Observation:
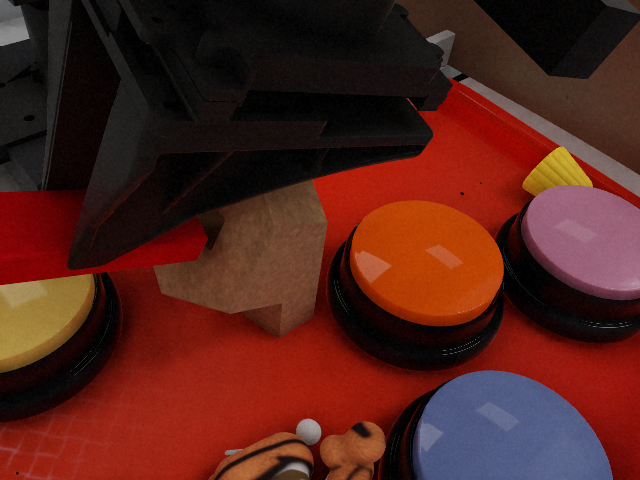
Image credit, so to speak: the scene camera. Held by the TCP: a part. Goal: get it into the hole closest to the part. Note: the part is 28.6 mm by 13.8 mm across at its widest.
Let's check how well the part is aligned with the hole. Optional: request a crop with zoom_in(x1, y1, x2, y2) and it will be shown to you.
zoom_in(0, 40, 370, 410)
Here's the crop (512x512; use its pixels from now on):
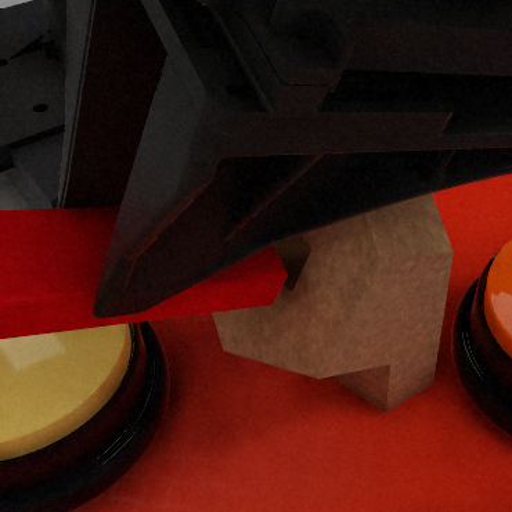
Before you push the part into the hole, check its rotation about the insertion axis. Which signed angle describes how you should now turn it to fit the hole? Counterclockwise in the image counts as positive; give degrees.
+11°
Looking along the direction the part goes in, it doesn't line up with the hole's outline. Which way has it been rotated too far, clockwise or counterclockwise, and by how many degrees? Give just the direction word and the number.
clockwise 11
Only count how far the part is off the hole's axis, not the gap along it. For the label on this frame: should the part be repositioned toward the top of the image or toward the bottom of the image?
Top
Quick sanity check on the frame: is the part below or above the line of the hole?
Below
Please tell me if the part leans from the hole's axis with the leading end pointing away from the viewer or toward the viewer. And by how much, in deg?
Toward, 11°
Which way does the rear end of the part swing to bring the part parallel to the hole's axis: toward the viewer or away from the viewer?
Toward
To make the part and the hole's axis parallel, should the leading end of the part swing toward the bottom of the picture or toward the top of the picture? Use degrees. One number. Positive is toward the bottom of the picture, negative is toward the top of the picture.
+2
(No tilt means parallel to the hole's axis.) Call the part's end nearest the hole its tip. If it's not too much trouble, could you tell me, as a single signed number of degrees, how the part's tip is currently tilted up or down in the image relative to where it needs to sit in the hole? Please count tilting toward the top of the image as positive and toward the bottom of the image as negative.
+2°
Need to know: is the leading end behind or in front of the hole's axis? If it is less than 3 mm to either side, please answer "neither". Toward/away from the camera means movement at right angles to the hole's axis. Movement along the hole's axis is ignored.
neither
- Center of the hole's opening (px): (272, 239)
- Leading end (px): (262, 252)
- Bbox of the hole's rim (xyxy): [235, 187, 312, 292]
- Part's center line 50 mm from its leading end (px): (78, 267)
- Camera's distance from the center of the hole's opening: 24.5 cm
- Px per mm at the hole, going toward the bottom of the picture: 3.5
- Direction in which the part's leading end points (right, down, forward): [0.75, -0.09, 0.65]
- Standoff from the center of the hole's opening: 6 mm
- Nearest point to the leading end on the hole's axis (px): (256, 239)
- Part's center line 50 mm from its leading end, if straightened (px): (95, 259)
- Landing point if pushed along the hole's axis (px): (277, 252)
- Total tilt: 11°
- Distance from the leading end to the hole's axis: 4 mm
